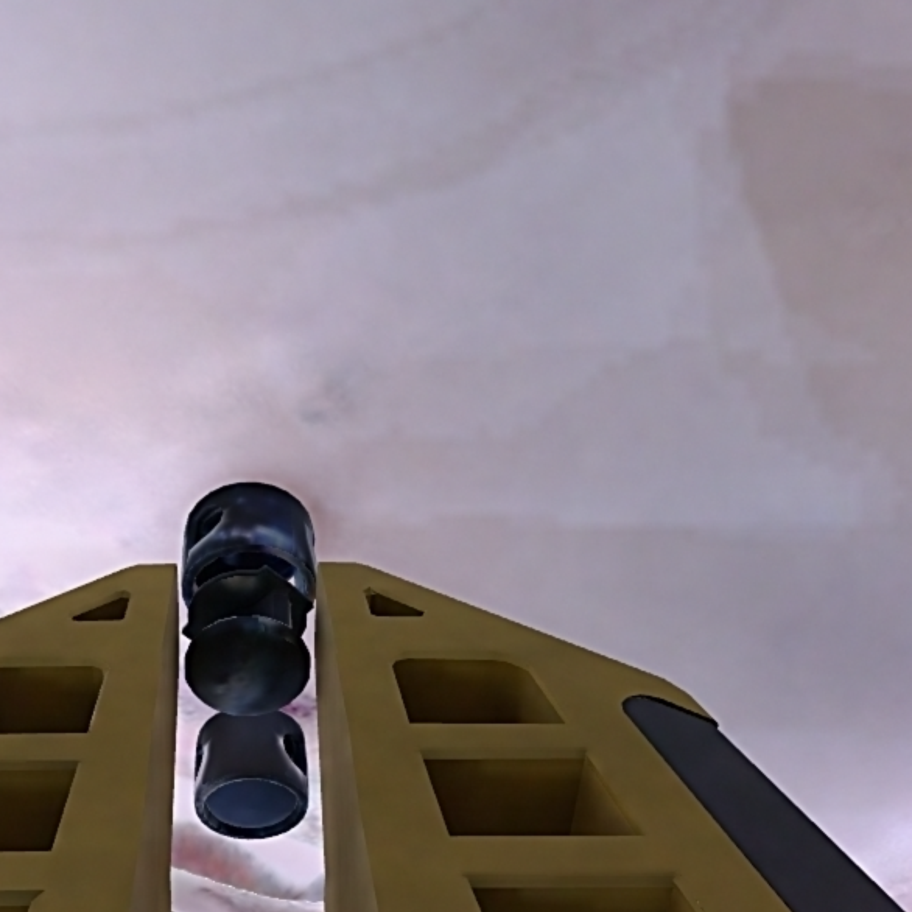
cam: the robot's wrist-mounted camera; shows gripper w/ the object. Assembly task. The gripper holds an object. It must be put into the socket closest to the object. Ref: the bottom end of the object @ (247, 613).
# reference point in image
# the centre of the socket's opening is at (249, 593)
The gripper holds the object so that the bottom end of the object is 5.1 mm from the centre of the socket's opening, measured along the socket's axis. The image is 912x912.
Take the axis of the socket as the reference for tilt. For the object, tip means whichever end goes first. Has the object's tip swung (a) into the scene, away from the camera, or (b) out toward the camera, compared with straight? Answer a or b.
a

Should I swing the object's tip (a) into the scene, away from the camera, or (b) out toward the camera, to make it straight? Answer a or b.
b

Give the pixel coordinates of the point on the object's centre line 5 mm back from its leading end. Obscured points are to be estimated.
(247, 652)

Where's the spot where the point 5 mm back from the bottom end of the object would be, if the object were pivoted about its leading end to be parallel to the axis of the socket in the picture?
(247, 654)

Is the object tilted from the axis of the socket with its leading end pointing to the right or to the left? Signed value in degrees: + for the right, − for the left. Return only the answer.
0

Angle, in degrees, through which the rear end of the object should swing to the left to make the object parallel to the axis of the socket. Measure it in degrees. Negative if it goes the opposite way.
0

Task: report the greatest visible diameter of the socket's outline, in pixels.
113 px

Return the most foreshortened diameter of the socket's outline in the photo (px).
79 px

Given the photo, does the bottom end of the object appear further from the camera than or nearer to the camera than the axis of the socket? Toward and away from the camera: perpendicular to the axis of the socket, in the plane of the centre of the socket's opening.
Nearer

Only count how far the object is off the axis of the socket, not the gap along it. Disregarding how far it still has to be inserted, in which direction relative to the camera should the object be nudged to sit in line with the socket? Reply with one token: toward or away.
away
